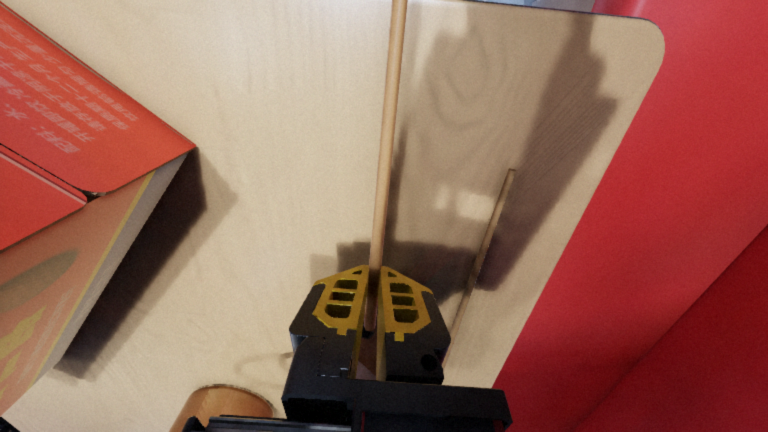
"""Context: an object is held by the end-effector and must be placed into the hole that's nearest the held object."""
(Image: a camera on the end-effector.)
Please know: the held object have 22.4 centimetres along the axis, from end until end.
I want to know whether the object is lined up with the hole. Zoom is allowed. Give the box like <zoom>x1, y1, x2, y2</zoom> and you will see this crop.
<zoom>310, 260, 410, 360</zoom>
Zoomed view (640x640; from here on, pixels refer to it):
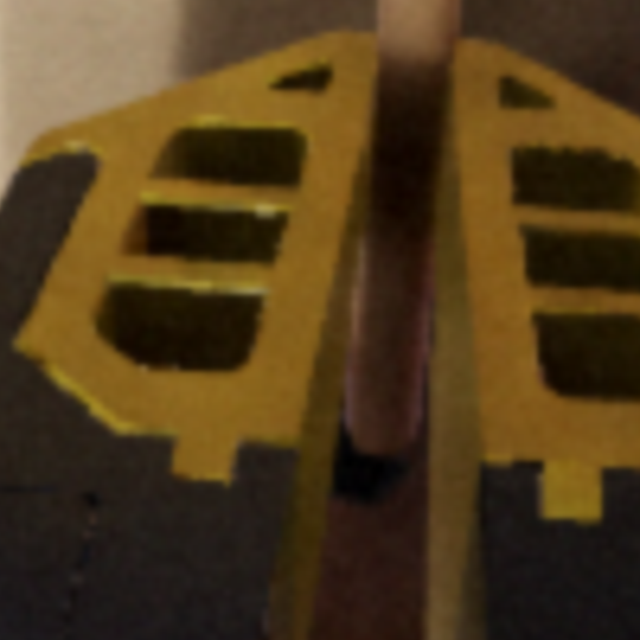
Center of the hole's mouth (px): x=357, y=460
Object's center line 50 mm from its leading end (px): x=415, y=62
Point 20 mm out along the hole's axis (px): x=371, y=335
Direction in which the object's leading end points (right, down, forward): [-0.09, 0.85, 0.52]
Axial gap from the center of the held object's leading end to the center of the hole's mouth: 10.1 mm
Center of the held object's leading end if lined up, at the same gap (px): x=364, y=399
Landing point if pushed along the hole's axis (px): x=373, y=487
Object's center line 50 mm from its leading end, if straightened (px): x=422, y=63
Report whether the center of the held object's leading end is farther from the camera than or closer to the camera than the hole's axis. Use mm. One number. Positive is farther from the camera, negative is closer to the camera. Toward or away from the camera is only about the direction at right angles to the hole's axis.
-3.0
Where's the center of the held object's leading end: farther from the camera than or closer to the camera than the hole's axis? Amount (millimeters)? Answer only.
Closer, 3.0 mm
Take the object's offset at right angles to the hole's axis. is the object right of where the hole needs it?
yes
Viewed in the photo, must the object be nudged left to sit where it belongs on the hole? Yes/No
Yes
